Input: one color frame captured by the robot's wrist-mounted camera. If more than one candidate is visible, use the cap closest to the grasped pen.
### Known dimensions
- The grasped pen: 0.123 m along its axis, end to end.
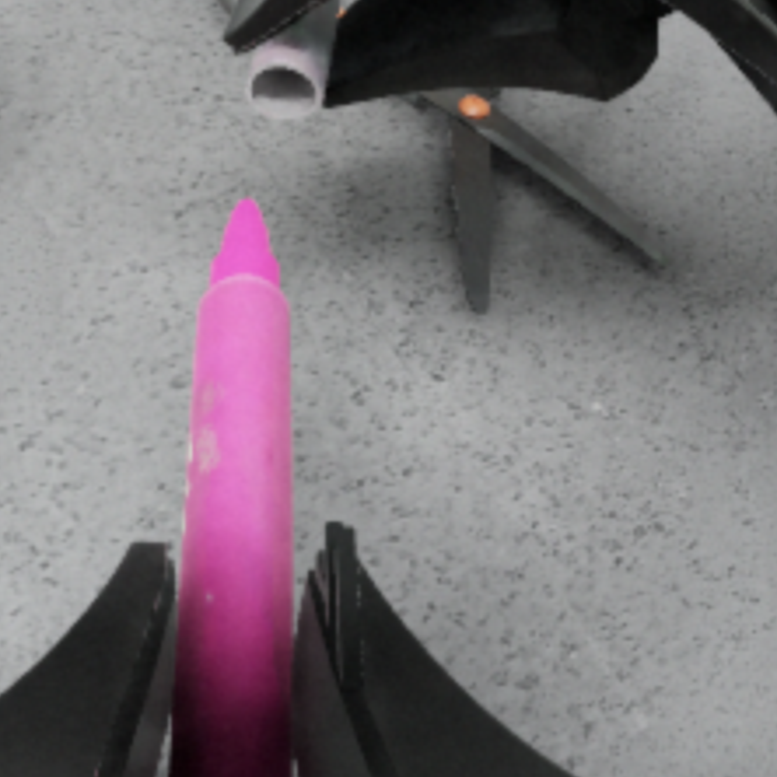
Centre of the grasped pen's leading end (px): (246, 200)
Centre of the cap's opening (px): (283, 91)
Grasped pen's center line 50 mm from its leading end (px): (240, 435)
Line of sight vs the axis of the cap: 43.3°
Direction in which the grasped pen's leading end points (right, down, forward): [0.03, -0.80, 0.61]
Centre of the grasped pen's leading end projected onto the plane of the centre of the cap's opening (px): (268, 105)
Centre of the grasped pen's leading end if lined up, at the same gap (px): (262, 187)
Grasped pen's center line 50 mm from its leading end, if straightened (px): (190, 450)
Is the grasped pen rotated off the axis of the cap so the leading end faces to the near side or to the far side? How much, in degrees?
Far side, 7.6°
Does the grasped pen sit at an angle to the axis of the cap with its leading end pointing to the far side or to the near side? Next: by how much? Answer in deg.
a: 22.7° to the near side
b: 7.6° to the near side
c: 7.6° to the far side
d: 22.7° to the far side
c
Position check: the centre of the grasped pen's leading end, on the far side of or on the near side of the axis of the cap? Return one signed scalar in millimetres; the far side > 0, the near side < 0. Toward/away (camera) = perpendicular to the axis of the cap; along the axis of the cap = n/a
5
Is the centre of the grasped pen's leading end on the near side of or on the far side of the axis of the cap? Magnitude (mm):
Far side, 5 mm
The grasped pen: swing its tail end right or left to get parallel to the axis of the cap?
Left
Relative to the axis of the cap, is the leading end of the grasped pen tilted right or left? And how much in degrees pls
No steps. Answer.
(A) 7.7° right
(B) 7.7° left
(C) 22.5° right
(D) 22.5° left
B
